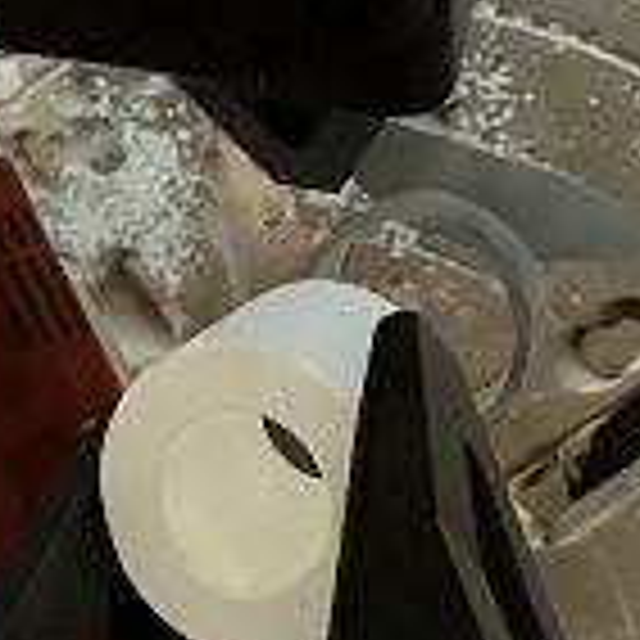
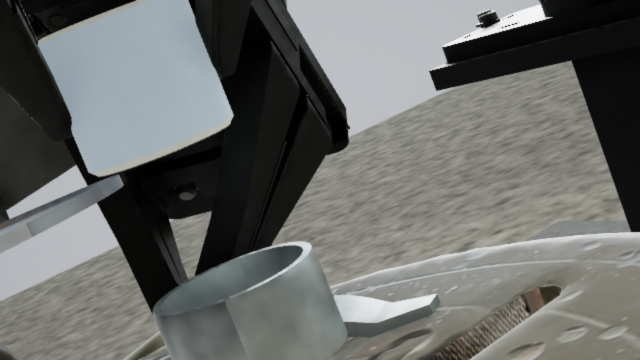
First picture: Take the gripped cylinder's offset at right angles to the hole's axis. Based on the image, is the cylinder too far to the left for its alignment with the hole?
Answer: Yes
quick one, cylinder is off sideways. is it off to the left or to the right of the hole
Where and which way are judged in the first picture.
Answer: to the left
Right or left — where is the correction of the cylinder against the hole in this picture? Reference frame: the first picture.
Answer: Right
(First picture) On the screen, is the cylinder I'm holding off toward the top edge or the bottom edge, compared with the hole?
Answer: bottom
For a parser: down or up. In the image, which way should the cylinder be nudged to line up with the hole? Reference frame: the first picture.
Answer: up
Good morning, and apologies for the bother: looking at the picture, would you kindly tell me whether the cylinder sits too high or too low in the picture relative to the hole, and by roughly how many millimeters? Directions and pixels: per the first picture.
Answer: Too low, by 2 mm
